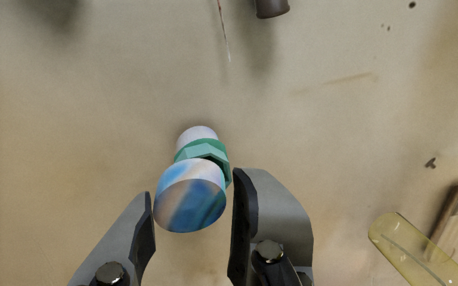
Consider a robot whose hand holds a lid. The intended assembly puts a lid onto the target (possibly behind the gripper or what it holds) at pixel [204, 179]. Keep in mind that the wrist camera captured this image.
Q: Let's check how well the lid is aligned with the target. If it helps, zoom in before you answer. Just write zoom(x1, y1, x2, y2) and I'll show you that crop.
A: zoom(110, 110, 250, 250)
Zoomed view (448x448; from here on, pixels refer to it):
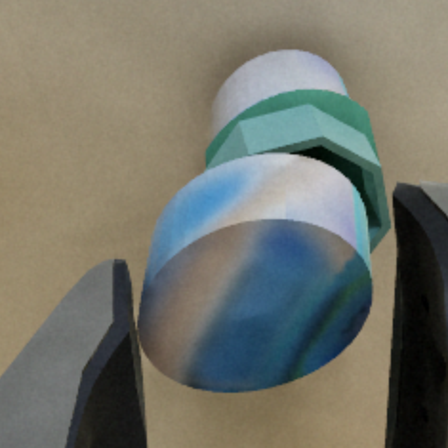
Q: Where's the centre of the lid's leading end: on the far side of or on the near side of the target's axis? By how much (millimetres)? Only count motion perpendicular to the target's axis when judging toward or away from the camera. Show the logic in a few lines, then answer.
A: Leading end at (258, 240), target at (302, 220)
Gap along the axis ≈ 4.6 mm
Pushed straight on, it lands at (254, 224)
Its miss has a component of 11.4 px to the near side
Scale that way ≈ 5.71 px/mm
Offset = 11.4 / 5.71 = 2.0 mm
Answer: Near side, 2.0 mm
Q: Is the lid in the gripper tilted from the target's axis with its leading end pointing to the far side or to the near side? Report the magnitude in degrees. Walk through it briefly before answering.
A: Leading end at (258, 240)
10 mm back along its center line: (259, 291)
If it were straight, that would be at (269, 280)
The difference has a component of 8.2 px to the far side
At about 6.07 px/mm, that's 8.2 / 6.07 = 1.4 mm
Its rear end leans asin(1.4 / 10) = 8° that way, so its leading end points to the near side
Answer: Near side, 8°
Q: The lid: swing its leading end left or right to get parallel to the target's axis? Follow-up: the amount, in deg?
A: Left, 10°
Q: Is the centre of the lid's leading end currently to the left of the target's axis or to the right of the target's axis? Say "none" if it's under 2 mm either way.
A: Left
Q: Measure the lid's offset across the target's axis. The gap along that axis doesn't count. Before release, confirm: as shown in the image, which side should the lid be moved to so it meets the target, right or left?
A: Right
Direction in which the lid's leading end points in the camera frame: [-0.11, -0.58, 0.81]
